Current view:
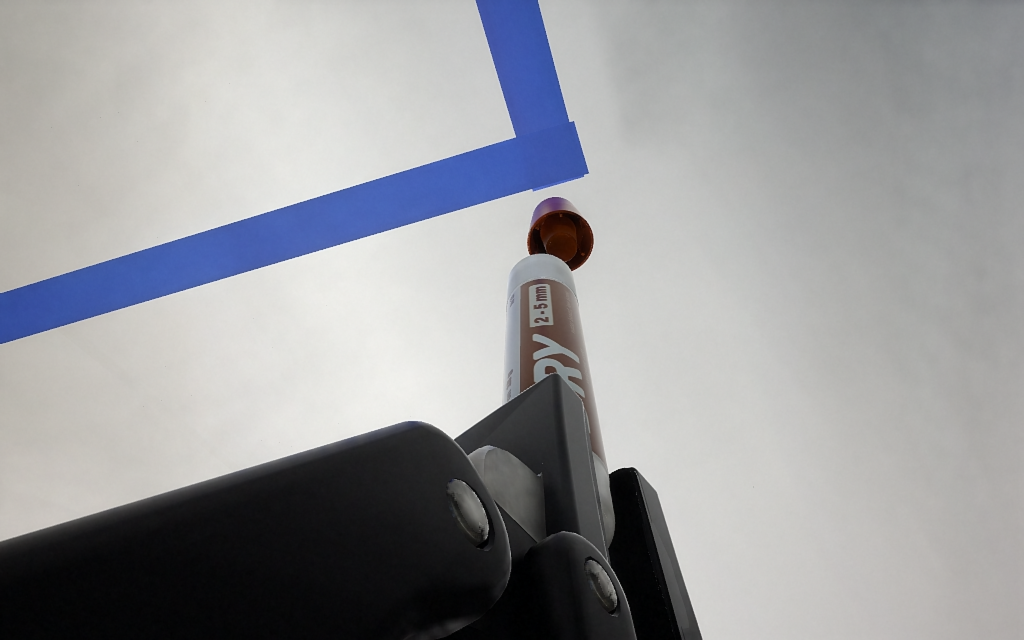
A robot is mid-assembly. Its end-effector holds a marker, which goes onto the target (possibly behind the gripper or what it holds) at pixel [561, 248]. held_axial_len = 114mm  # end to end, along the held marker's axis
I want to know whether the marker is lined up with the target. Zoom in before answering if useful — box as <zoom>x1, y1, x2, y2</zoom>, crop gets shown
<zoom>490, 230, 620, 360</zoom>
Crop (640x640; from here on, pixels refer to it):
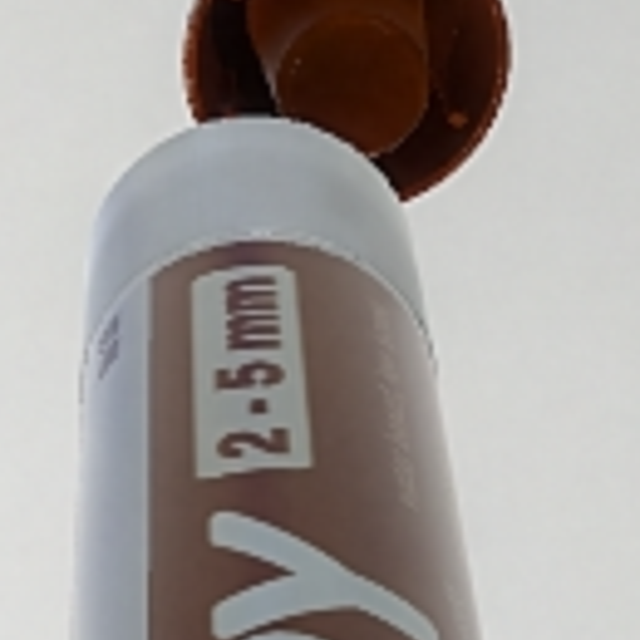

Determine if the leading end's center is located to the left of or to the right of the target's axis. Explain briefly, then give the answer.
Leading end at (250, 268), target at (353, 91)
Gap along the axis ≈ 13.2 mm
Pushed straight on, it lands at (239, 181)
Its miss has a component of 128.4 px left
Scale that way ≈ 17.56 px/mm
Offset = 128.4 / 17.56 = 7.3 mm
Answer: left

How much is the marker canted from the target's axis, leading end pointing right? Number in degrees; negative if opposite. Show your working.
Leading end at (250, 268)
30 mm back along its center line: (267, 523)
If it were straight, that would be at (282, 516)
The difference has a component of 16.2 px left
At about 21.88 px/mm, that's 16.2 / 21.88 = 0.7 mm
Its tail end leans asin(0.7 / 30) = 1° that way, so its leading end points right
Answer: 1

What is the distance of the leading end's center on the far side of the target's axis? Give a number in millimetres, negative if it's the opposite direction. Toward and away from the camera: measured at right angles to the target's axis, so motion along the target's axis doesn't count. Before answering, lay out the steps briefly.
Leading end at (250, 268), target at (353, 91)
Gap along the axis ≈ 13.2 mm
Pushed straight on, it lands at (239, 181)
Its miss has a component of 67.9 px to the far side
Scale that way ≈ 16.48 px/mm
Offset = 67.9 / 16.48 = 4.1 mm
Answer: 4.1

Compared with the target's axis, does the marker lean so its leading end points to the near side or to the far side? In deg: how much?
0°

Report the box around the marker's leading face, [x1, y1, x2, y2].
[86, 113, 414, 416]

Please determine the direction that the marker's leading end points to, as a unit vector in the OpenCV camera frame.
[0.01, -0.44, 0.90]
